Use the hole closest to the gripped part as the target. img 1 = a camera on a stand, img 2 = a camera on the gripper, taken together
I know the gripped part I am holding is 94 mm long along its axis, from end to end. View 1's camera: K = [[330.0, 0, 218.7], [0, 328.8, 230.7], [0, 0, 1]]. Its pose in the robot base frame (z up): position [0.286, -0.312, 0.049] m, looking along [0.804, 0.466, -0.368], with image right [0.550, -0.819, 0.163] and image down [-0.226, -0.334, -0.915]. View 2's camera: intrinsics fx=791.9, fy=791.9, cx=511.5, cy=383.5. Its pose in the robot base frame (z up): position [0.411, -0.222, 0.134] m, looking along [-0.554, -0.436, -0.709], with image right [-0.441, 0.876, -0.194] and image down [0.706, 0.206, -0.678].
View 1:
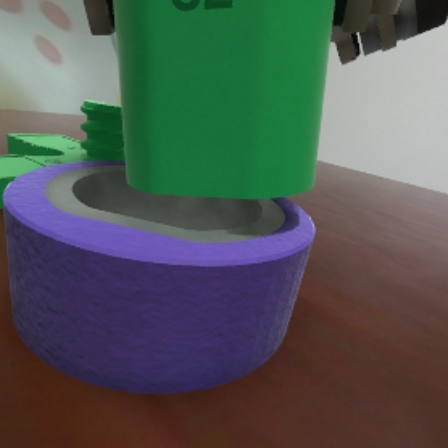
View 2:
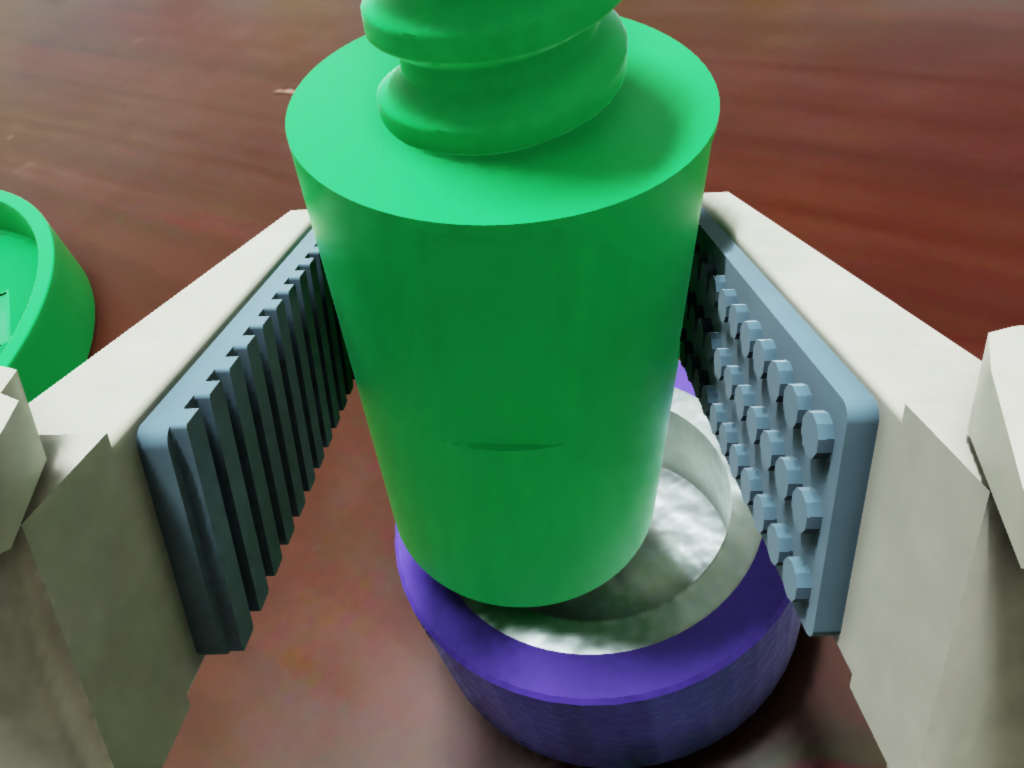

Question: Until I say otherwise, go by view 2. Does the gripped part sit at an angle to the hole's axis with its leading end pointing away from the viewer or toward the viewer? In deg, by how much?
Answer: 3° away
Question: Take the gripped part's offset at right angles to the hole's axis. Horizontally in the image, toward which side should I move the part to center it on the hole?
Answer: The right.
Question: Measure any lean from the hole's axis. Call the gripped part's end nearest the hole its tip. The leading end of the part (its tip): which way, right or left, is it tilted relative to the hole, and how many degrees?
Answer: Left, 8°
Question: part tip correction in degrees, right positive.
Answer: 8
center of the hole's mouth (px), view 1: (172, 193)
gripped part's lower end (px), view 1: (220, 178)
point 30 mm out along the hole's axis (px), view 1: (188, 54)
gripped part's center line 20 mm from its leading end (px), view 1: (222, 85)
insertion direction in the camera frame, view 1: [-0.16, 0.92, 0.37]
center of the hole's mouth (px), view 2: (593, 496)
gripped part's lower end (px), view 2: (523, 485)
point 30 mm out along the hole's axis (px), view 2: (566, 370)
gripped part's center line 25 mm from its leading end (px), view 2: (517, 381)
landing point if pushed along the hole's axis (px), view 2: (529, 505)
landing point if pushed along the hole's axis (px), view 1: (216, 201)
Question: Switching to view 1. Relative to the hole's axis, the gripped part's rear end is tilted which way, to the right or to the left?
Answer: left
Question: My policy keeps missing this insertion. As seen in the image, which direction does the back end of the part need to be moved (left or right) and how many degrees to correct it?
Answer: Right, 8 degrees
